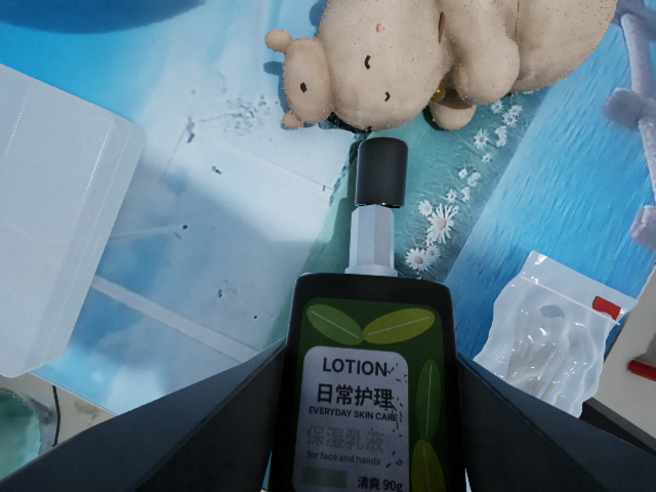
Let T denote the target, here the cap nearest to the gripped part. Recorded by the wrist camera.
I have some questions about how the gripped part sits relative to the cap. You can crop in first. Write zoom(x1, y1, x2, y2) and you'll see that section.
zoom(270, 190, 440, 360)
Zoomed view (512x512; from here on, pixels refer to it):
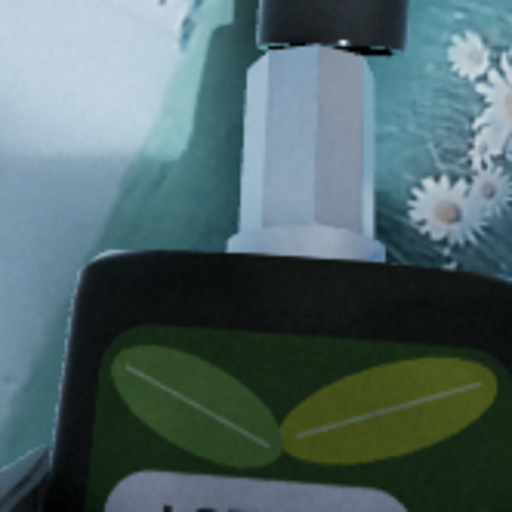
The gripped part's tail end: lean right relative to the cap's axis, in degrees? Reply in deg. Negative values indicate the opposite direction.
2
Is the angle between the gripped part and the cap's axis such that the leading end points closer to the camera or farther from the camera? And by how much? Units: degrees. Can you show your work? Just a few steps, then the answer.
If it were straight, the gripped part would be seen about 86° from end-on
It's seen about 64° from end-on
Its tail end leans 86 - 64 = 22° closer to the camera, so its leading end points farther from the camera
Answer: 22 degrees farther
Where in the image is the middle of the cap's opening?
(330, 50)
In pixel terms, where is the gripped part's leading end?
(310, 73)
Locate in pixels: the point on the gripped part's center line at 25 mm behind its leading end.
(304, 256)
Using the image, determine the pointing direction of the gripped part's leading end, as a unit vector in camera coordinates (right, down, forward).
[0.08, -0.94, 0.33]
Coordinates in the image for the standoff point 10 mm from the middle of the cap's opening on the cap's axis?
(326, 120)
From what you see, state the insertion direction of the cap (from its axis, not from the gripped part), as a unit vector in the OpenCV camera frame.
[0.05, -1.00, -0.05]
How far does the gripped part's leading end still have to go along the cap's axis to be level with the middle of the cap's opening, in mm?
4.0 mm
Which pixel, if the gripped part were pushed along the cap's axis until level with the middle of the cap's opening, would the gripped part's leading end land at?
(312, 43)
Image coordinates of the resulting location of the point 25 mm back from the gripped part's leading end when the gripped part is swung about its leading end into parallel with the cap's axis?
(299, 260)
